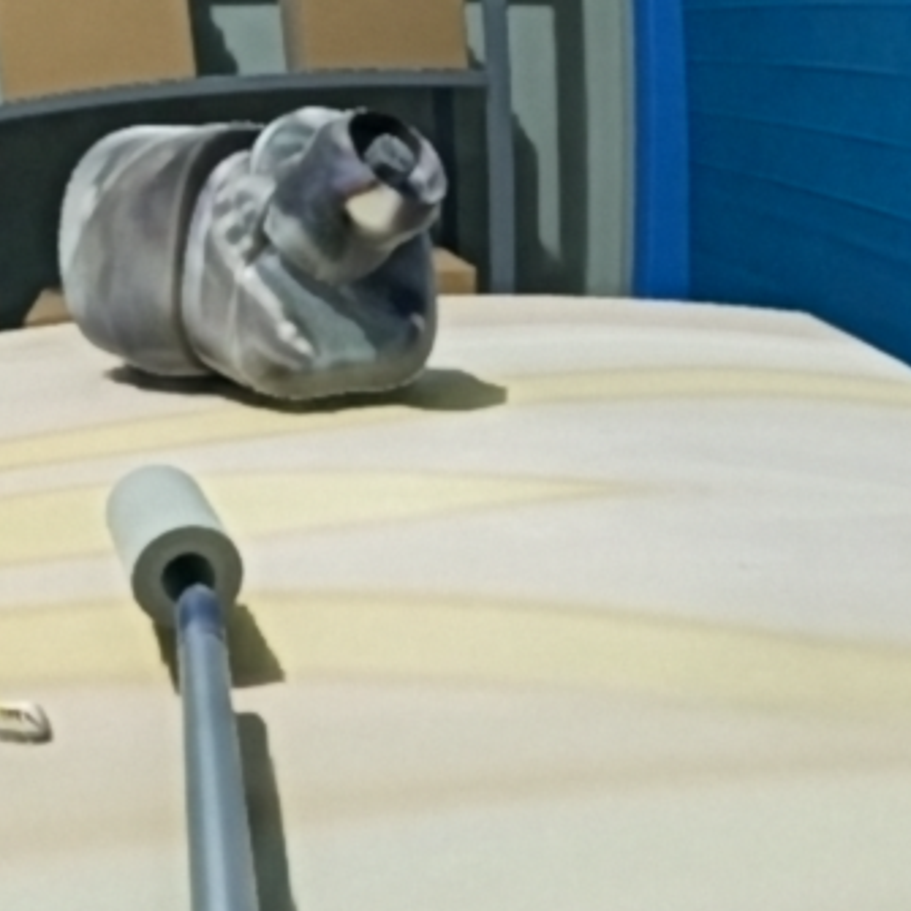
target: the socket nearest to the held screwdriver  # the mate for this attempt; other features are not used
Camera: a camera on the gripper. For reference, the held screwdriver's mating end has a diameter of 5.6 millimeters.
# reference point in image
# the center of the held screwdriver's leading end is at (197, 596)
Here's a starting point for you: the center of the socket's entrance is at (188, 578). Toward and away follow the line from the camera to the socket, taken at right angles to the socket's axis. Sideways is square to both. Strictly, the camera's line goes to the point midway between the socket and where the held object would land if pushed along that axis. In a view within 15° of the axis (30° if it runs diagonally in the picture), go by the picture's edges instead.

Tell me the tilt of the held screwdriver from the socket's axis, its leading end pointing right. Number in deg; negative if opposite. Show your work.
Leading end at (197, 596)
50 mm back along its center line: (218, 847)
If it were straight, that would be at (310, 835)
The difference has a component of 87.9 px left
At about 11.34 px/mm, that's 87.9 / 11.34 = 7.8 mm
Its rear end leans asin(7.8 / 50) = 9° that way, so its leading end points right
=> 9
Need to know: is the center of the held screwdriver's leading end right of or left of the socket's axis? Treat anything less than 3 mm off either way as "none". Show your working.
Leading end at (197, 596), socket at (188, 578)
Gap along the axis ≈ 5.8 mm
Pushed straight in, it lands at (188, 578)
Its miss has a component of 0.2 px right
Scale that way ≈ 7.65 px/mm
Offset = 0.2 / 7.65 = 0.0 mm
=> none
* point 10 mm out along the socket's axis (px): (204, 610)
